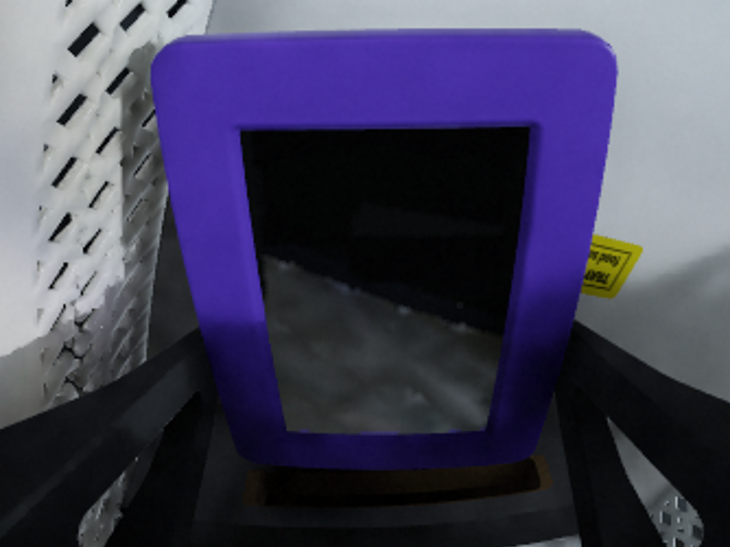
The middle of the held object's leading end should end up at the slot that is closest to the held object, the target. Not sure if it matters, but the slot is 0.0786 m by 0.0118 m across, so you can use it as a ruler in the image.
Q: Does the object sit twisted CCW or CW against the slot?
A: It sits twisted 2.3° CW.
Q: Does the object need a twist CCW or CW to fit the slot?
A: It needs a 2.3° twist CCW.
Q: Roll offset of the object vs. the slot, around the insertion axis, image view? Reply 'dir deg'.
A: cw 2.3
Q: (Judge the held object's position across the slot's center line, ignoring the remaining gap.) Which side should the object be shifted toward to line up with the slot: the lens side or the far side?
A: the far side
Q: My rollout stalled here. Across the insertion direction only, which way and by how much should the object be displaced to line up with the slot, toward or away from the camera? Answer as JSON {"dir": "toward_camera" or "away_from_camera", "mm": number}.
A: {"dir": "away_from_camera", "mm": 2}
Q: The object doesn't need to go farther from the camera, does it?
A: Yes, it does.
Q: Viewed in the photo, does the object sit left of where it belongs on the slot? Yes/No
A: Yes
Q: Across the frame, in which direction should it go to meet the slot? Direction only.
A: right
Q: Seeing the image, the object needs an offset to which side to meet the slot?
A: The right
